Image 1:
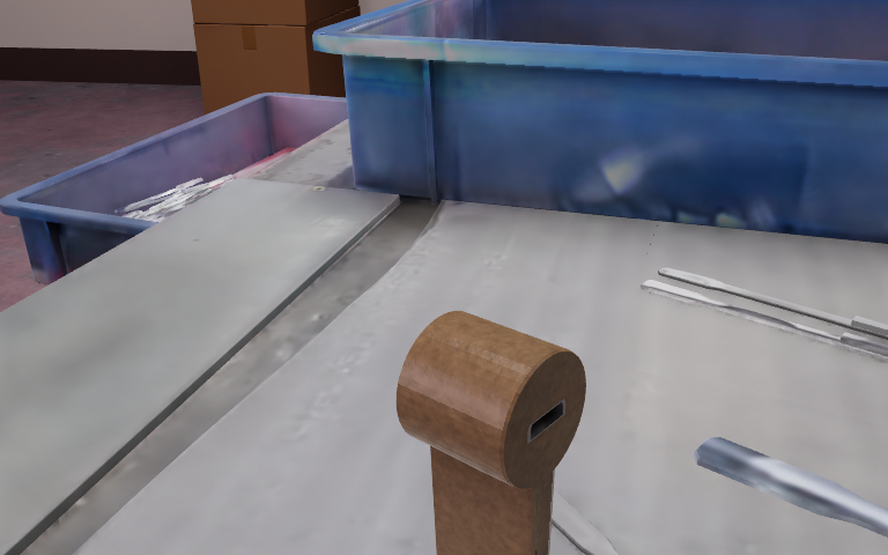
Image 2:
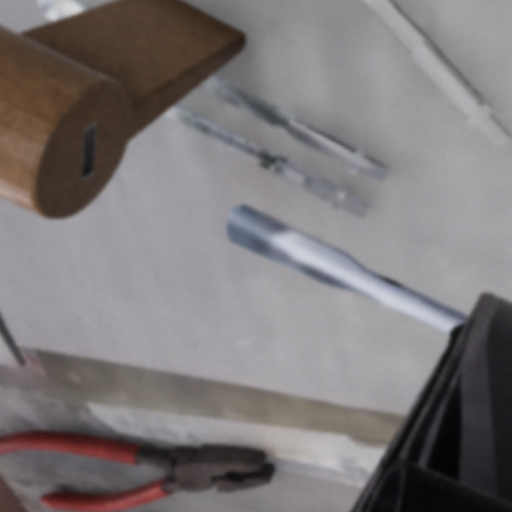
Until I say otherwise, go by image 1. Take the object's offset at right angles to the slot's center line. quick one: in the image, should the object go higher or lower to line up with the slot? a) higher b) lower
b
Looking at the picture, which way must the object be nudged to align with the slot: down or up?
Down
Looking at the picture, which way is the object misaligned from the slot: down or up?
Up
